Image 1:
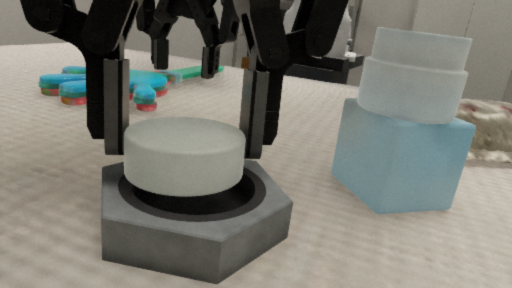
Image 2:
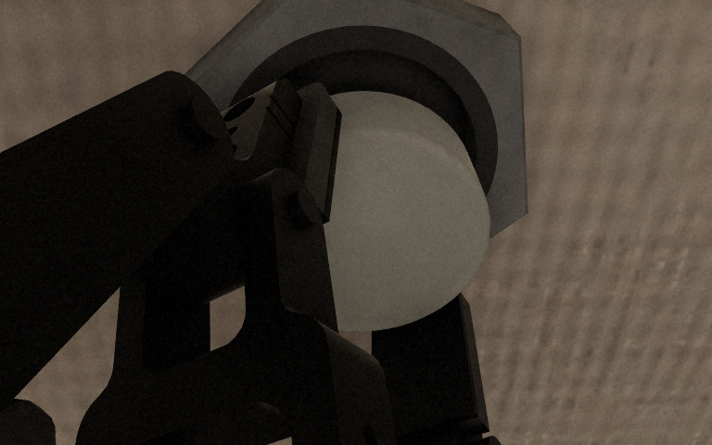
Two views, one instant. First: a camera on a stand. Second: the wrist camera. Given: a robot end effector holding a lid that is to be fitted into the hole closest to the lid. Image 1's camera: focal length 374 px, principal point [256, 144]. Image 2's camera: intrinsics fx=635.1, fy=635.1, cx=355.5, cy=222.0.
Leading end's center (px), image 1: [185, 171]
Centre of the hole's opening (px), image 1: [194, 183]
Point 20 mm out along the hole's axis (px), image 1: [197, 140]
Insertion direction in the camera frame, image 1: [-0.12, 0.94, 0.33]
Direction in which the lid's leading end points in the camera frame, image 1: [-0.09, 0.95, 0.31]
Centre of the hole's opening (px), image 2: [359, 165]
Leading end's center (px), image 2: [361, 195]
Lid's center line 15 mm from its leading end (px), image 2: [365, 233]
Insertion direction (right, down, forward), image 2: [-0.06, -0.54, 0.84]
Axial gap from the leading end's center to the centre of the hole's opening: 4.5 mm
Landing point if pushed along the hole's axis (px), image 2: [360, 185]
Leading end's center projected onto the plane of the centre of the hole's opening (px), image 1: [184, 180]

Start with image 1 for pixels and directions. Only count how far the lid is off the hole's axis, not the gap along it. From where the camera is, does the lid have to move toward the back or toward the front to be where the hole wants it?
front

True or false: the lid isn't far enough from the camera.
False

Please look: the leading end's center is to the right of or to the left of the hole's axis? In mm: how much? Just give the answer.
Left, 4.5 mm

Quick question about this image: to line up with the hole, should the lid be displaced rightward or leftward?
It should be displaced rightward.

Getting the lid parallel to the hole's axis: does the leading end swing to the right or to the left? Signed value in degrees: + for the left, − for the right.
1
